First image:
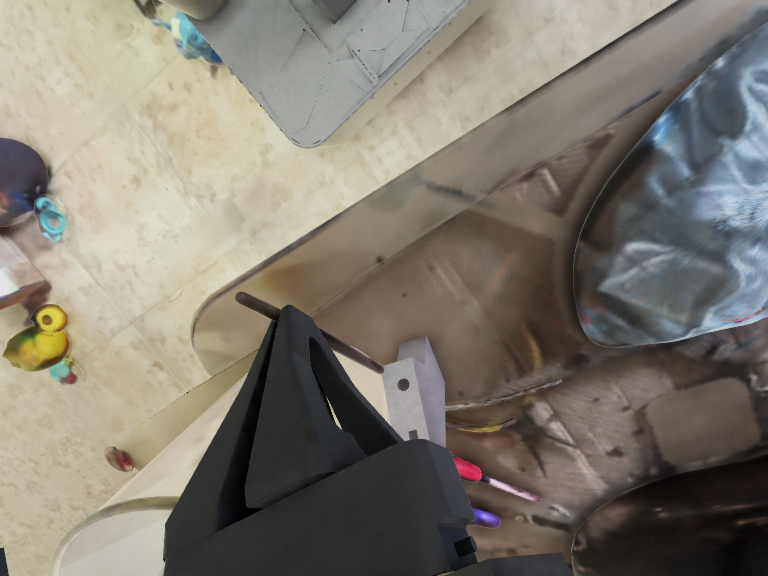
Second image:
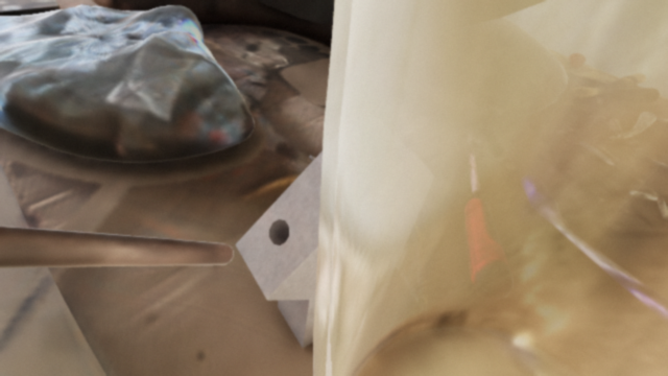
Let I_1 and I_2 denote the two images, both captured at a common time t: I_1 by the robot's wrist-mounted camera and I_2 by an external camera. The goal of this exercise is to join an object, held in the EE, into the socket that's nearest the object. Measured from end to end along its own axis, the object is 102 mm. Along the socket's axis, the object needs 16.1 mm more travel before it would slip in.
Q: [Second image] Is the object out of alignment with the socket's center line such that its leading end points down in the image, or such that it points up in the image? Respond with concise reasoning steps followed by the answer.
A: Leading end at (230,254)
30 mm back along its center line: (96,254)
If it were straight, that would be at (101,235)
The difference has a component of 19.4 px down in the image
At about 6.35 px/mm, that's 19.4 / 6.35 = 3.1 mm
Its rear end leans asin(3.1 / 30) = 6° that way, so its leading end points up in the image
Answer: up
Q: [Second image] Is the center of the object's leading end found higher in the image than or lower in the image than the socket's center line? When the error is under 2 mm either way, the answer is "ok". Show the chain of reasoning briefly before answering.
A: Leading end at (230,254), socket at (279,232)
Gap along the axis ≈ 16.1 mm
Pushed straight in, it lands at (272,260)
Its miss has a component of 28.3 px down in the image
Scale that way ≈ 3.73 px/mm
Offset = 28.3 / 3.73 = 7.6 mm
Answer: lower
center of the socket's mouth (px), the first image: (403,384)
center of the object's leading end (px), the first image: (382,370)
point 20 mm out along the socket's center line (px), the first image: (389,378)
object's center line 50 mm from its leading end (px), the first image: (327,342)
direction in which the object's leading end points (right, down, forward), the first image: [0.47, 0.41, 0.78]
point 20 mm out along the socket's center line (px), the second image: (226,219)
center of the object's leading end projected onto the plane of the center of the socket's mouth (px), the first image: (393,376)
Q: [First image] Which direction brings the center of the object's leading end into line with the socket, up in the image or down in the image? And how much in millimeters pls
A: down, 2.0 mm
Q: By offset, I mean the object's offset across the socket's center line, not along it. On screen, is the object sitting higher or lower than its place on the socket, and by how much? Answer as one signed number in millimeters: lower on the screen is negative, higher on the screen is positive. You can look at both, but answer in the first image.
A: +2.0 mm
